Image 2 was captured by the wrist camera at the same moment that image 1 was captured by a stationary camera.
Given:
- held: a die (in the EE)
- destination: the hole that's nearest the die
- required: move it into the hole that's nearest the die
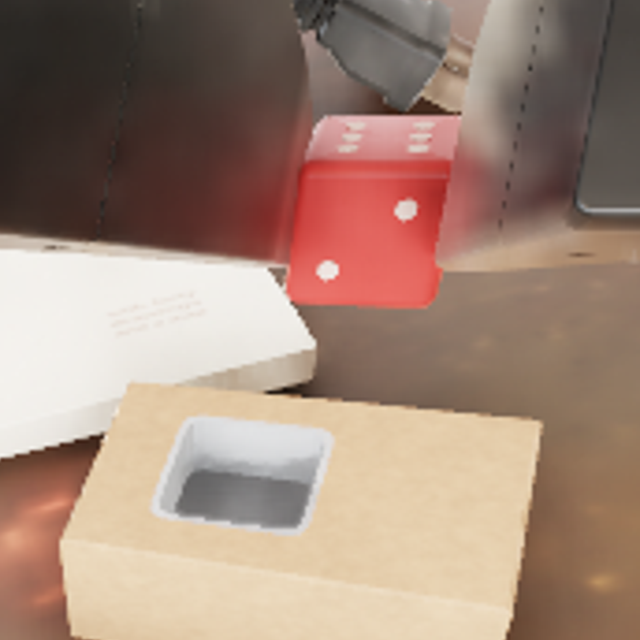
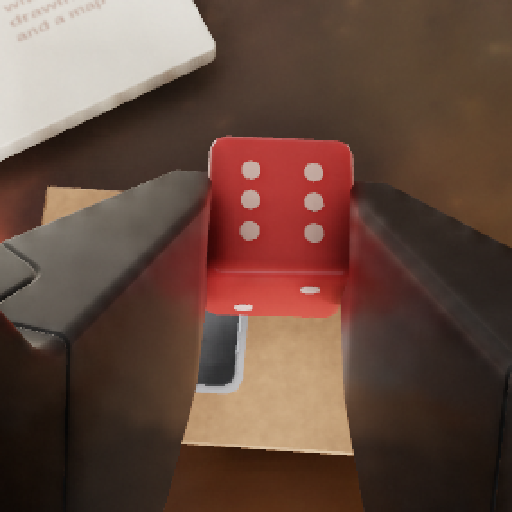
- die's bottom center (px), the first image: [363, 279]
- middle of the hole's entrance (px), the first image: [242, 472]
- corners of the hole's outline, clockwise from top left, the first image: [190, 418], [328, 434], [299, 532], [154, 511]
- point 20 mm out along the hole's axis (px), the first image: [248, 336]
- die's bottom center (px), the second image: [271, 252]
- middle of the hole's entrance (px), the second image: [174, 312]
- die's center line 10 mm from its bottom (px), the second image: [278, 217]
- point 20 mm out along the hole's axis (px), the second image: [170, 292]
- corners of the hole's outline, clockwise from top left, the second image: [116, 239], [245, 249], [236, 388], [99, 378]
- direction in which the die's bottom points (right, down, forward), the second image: [-0.07, 0.55, 0.83]
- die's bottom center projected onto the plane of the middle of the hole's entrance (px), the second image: [259, 283]
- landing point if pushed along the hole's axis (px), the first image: [339, 459]

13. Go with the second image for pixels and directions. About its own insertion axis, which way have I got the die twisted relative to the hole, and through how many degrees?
Counterclockwise, through 2.2 degrees.

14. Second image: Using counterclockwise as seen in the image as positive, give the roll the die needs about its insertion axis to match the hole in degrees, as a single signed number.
-2.2

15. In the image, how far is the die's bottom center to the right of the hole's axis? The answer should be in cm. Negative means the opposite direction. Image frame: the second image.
1.1

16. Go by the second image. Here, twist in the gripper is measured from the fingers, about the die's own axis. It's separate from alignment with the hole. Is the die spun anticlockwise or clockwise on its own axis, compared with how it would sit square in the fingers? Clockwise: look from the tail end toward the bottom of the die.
anticlockwise

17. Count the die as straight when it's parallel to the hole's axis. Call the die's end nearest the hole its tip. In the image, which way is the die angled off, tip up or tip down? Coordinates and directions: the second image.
Tip down

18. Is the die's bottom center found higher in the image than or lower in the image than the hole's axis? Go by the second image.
higher

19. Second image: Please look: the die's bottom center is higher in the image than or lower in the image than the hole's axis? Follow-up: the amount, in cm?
higher, 0.4 cm

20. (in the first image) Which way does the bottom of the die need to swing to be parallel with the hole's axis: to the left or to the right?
right

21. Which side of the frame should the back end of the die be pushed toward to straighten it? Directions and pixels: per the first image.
Left

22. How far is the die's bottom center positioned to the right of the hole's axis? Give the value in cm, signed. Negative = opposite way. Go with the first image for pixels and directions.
1.1
